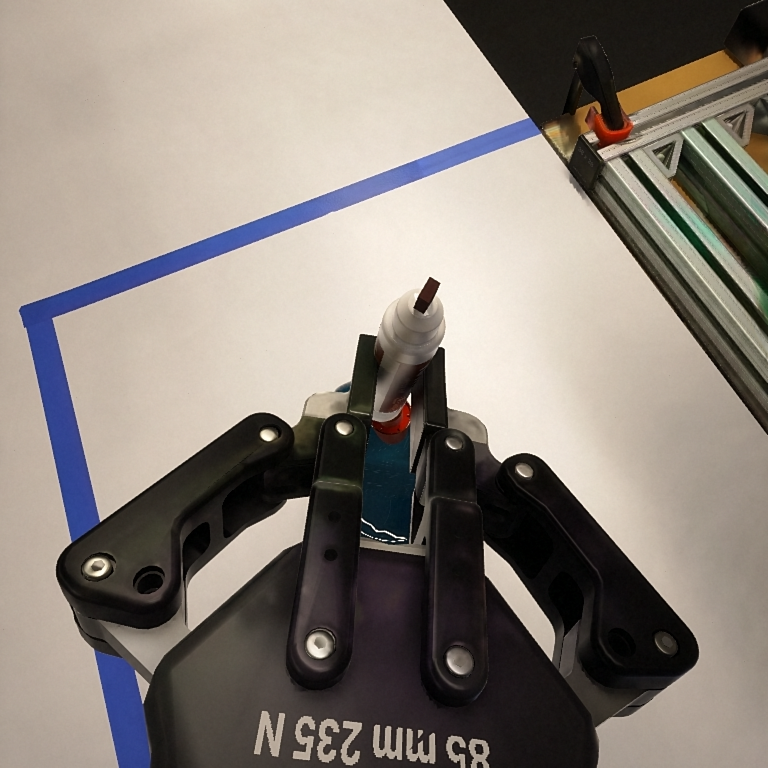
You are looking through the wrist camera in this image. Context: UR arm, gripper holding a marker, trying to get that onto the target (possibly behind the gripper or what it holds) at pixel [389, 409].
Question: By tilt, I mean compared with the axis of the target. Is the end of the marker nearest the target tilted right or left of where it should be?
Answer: left

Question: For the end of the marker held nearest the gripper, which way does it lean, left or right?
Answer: right

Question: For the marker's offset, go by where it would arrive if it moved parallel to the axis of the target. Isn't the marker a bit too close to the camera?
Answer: No

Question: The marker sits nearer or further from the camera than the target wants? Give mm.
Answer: Further, 3.6 mm.

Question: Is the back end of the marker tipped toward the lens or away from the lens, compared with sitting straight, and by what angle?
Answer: Toward the lens, 9°

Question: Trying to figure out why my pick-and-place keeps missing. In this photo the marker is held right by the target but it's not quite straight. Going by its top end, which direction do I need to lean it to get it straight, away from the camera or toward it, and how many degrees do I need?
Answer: Away from the camera, 9°

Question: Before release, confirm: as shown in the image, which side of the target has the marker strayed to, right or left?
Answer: Left

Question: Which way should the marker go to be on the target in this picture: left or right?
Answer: right
